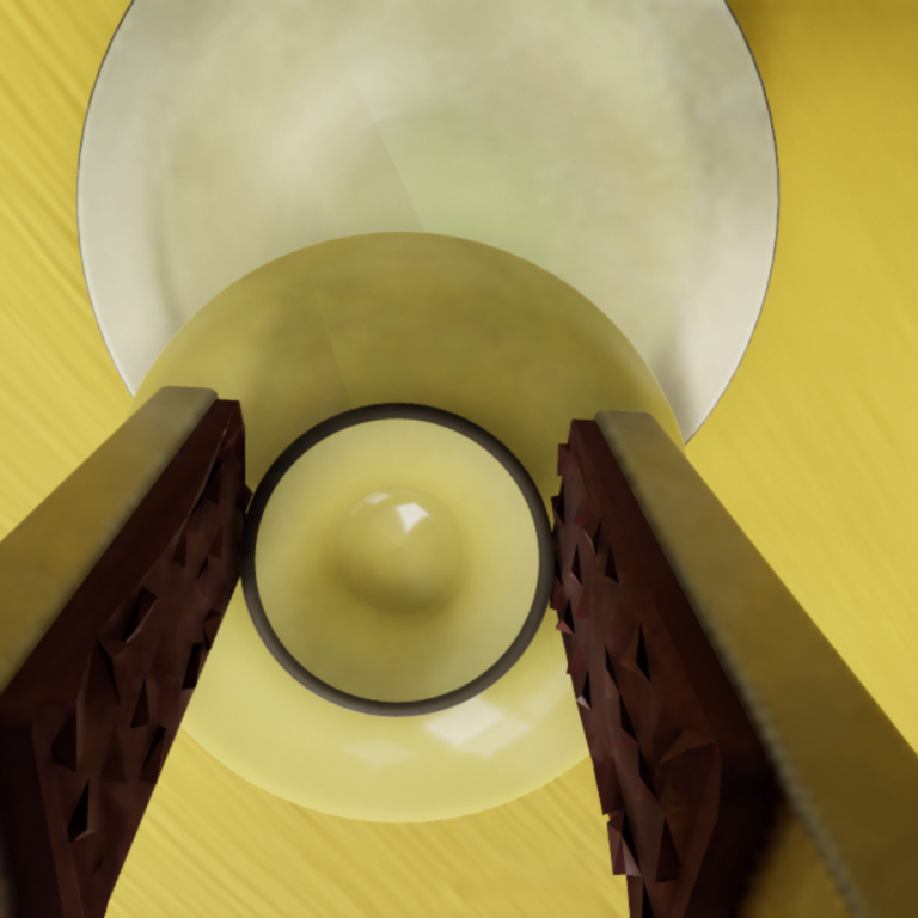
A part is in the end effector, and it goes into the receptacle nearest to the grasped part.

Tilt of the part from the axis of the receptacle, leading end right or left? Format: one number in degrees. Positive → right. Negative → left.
-1
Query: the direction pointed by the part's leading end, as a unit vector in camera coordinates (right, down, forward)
[0.00, -0.01, 1.00]
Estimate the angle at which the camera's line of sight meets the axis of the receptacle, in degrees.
4
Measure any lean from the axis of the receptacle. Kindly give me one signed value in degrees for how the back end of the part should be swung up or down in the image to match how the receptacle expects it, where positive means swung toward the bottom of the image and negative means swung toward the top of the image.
+19°
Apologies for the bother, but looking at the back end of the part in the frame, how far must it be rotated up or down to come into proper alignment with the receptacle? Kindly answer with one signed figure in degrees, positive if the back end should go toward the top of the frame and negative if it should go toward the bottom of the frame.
-19°
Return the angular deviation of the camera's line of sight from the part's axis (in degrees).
5
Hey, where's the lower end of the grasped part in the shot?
(400, 526)
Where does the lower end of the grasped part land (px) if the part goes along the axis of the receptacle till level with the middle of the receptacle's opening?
(403, 490)
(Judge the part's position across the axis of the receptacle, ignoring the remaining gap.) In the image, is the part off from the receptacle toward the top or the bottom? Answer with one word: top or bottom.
bottom
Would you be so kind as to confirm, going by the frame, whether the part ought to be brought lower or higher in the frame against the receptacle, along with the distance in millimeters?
Higher, 33.3 mm
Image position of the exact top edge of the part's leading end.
(400, 233)
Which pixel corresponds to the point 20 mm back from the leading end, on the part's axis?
(398, 545)
